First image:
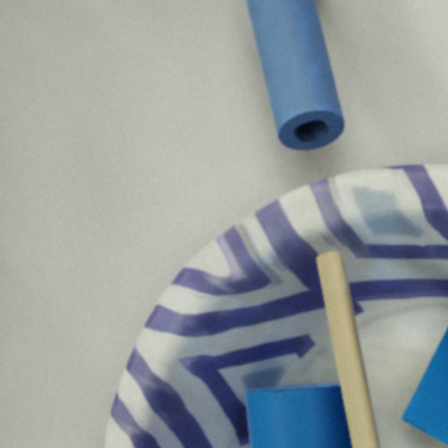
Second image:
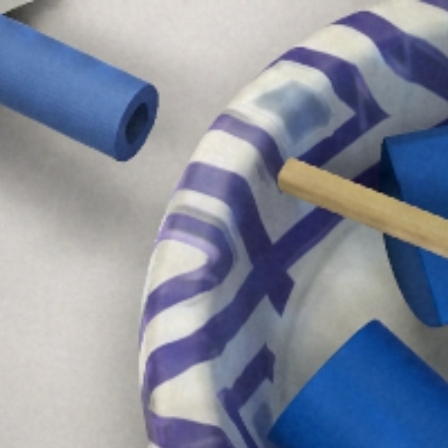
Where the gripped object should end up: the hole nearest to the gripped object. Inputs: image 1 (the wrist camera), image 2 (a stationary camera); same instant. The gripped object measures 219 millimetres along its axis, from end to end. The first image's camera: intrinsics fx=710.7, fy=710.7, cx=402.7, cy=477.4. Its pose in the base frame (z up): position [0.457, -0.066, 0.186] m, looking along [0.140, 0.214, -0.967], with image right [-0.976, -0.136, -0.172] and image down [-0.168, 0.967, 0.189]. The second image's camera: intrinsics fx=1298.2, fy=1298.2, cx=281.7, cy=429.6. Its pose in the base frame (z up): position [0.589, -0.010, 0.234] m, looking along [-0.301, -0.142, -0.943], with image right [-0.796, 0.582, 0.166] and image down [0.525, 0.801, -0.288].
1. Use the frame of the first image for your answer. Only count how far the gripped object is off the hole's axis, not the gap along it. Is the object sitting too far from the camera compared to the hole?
No
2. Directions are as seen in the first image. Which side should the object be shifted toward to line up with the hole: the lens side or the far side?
the far side
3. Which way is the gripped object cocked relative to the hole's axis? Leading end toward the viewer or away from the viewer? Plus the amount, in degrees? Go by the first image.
away, 6.4°
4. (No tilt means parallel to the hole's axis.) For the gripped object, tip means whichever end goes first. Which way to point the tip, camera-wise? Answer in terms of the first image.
Toward the camera.
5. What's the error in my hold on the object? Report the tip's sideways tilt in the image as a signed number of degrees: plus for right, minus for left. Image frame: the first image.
2.1°
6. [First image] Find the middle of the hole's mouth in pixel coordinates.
(311, 131)
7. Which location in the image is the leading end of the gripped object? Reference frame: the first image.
(329, 257)
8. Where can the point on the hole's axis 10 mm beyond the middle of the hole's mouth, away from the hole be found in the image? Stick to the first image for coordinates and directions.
(321, 174)
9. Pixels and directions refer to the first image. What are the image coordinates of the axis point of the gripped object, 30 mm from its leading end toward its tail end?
(356, 394)
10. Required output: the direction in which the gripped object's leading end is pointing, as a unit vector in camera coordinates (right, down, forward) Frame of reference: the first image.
[-0.19, -0.97, 0.17]
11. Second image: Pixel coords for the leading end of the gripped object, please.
(284, 173)
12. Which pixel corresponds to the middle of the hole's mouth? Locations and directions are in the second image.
(137, 123)
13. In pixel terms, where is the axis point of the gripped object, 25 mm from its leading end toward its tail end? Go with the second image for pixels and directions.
(415, 226)
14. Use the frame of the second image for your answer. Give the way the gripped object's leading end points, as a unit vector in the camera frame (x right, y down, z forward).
[-0.86, -0.41, 0.31]
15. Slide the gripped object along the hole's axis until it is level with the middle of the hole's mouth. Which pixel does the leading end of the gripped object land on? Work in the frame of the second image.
(129, 101)
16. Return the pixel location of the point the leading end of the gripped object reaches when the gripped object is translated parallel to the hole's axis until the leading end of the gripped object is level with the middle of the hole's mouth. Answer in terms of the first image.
(296, 115)
